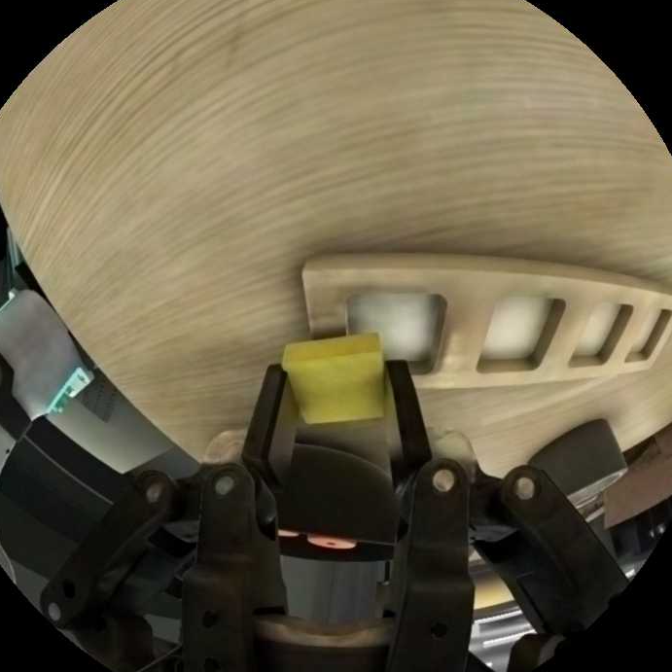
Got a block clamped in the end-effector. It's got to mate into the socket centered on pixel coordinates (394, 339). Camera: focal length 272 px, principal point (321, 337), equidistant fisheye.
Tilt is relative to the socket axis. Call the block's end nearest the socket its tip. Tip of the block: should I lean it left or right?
Right.
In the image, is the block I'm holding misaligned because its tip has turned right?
No
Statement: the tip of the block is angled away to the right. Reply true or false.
false
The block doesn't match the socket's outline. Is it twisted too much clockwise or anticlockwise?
anticlockwise
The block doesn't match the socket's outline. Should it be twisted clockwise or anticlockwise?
clockwise
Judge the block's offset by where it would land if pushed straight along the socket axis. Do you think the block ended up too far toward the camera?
No
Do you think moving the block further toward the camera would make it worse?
No
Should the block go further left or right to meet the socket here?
right
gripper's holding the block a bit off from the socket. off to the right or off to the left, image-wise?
to the left
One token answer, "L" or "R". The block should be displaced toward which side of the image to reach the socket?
R
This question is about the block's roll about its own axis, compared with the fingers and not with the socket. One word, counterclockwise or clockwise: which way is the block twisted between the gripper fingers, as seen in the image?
counterclockwise
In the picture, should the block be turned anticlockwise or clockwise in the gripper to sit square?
clockwise
